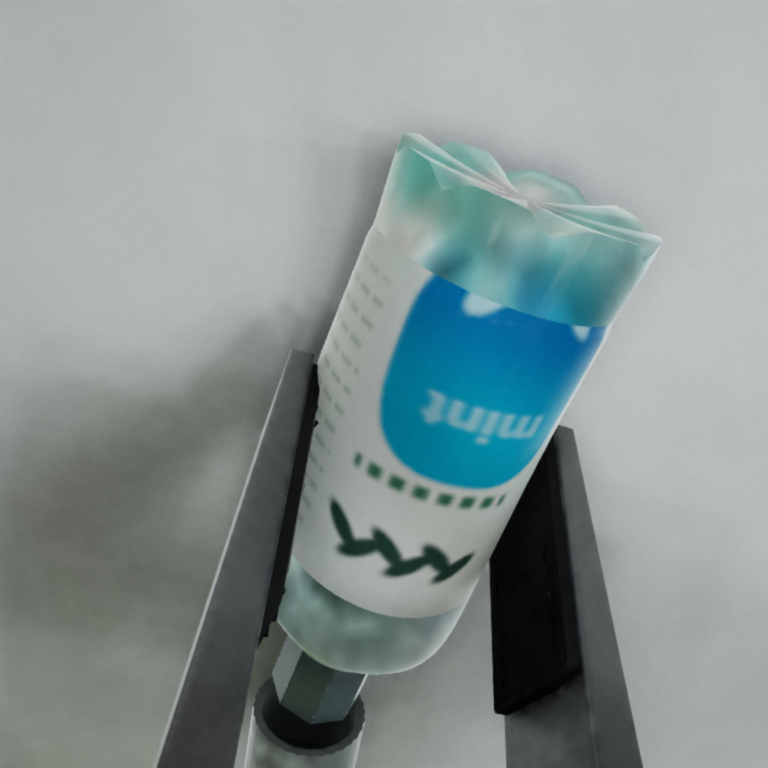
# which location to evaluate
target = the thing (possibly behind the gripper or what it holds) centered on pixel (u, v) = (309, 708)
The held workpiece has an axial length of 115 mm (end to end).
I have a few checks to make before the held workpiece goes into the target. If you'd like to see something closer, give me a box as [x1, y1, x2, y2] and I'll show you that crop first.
[110, 318, 560, 768]
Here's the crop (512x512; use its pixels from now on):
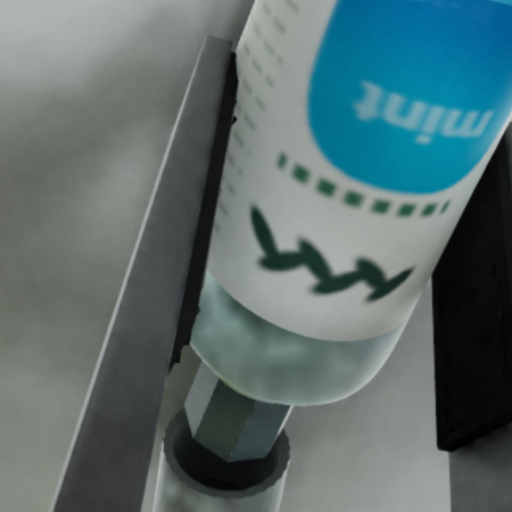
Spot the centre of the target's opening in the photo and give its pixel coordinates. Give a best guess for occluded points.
[227, 444]
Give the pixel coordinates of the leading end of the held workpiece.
[233, 417]
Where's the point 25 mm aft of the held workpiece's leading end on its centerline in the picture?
[272, 326]
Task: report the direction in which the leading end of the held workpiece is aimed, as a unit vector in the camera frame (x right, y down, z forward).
[-0.33, 0.84, 0.44]
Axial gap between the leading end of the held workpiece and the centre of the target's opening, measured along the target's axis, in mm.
5.0 mm
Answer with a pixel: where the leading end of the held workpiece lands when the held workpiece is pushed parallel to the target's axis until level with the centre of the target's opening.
[229, 436]
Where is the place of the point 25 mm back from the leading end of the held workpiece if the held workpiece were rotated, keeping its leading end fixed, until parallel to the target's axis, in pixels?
[252, 312]
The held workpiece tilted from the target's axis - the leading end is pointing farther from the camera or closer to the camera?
Farther
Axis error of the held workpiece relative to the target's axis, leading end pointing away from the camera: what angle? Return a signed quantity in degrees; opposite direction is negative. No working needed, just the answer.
5
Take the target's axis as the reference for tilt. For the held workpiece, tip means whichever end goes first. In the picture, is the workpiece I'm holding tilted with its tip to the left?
Yes
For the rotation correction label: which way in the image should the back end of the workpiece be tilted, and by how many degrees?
Left, 9°
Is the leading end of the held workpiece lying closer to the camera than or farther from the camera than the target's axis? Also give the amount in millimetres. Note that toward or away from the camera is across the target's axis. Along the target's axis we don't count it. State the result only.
1.9 mm farther
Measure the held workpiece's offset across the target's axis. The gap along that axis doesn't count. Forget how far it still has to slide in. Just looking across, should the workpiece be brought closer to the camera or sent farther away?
closer
